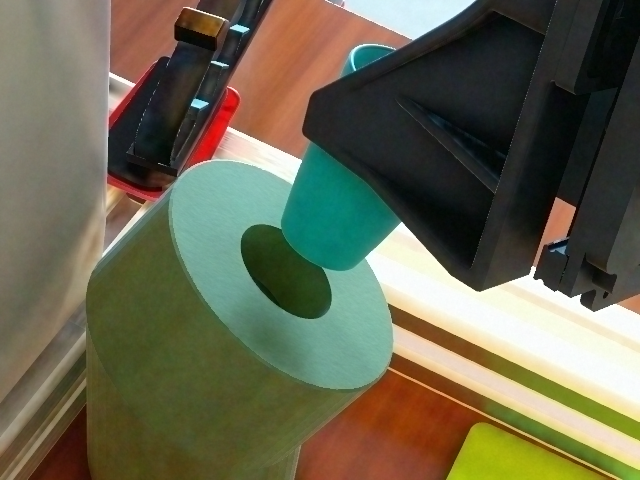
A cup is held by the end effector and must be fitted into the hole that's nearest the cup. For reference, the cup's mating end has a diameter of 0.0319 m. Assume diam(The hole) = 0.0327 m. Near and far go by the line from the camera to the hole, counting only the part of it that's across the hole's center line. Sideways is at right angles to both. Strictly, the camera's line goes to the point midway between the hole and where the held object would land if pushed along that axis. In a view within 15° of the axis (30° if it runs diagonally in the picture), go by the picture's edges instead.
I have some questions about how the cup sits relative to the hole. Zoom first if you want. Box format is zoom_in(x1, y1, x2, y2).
zoom_in(210, 150, 430, 370)
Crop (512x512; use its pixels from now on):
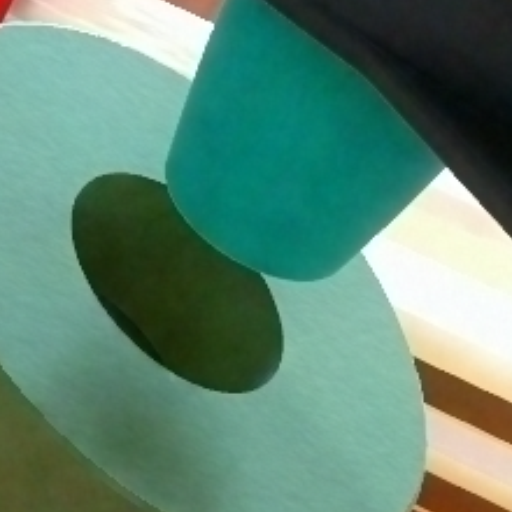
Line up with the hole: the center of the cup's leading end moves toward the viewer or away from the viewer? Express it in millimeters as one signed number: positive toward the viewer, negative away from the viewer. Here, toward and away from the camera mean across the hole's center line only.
1
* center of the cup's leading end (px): [252, 215]
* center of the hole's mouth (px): [179, 281]
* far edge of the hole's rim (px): [230, 233]
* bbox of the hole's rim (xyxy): [71, 172, 282, 393]
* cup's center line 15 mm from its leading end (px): [312, 122]
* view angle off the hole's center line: 57.2 degrees
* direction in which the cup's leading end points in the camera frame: [-0.47, 0.73, 0.49]
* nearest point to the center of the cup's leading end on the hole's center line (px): [249, 215]
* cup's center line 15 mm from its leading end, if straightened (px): [332, 141]
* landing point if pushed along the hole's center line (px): [181, 281]
